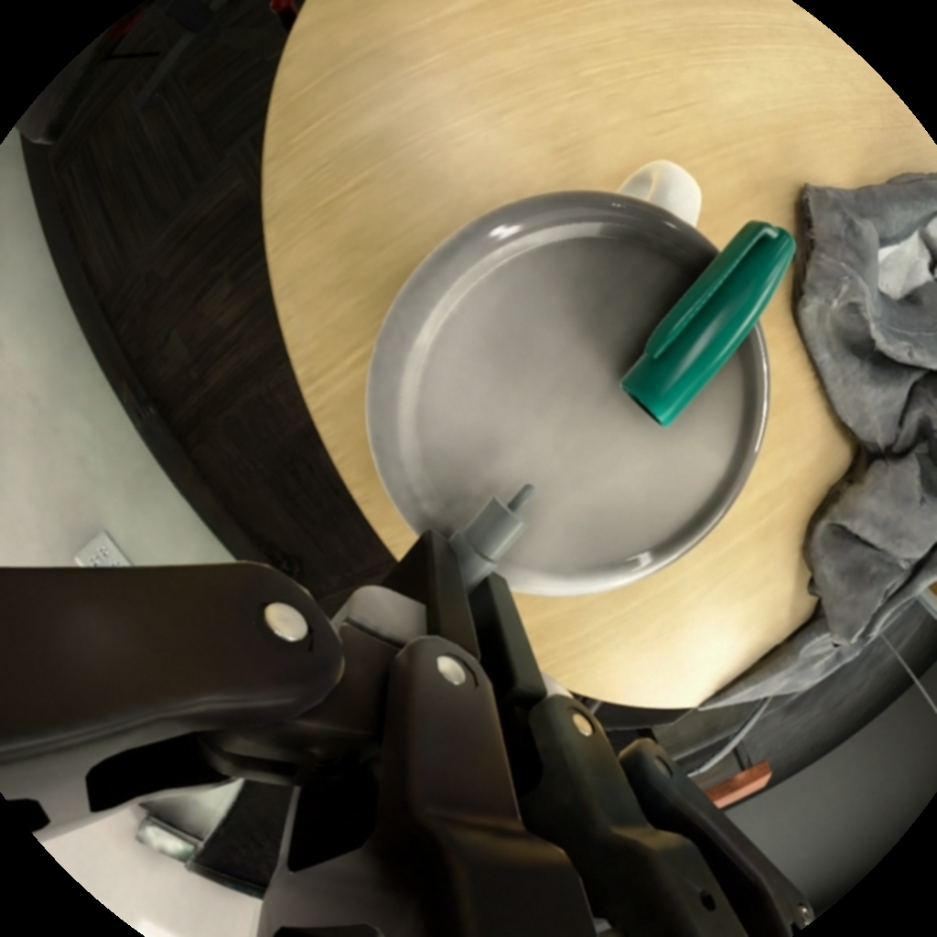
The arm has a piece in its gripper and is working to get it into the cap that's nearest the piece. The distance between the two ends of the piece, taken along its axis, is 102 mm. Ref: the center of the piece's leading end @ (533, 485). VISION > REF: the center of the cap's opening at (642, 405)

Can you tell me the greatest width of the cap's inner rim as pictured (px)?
57 px

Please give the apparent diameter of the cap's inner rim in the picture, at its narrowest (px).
4 px

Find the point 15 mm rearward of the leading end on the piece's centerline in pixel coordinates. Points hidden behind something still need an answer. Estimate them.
(485, 539)

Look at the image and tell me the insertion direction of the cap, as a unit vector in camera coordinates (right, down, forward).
[0.63, -0.71, -0.33]

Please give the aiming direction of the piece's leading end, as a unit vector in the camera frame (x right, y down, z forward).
[0.63, -0.76, -0.15]

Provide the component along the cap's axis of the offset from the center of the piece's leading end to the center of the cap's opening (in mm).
26 mm

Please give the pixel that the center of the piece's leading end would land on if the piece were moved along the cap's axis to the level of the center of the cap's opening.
(624, 388)

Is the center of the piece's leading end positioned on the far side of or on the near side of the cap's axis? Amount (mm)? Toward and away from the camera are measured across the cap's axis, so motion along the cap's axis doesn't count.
Can't tell exactly from this view: probably between 7 mm to the near side and 3 mm to the far side. I'd look again from closer, or from another side.

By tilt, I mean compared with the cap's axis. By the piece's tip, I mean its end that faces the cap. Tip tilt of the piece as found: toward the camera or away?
As found, the tip is tilted 10° away from the camera.

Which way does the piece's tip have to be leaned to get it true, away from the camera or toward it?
Toward

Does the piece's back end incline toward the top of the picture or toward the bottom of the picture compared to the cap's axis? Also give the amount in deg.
down, 4°
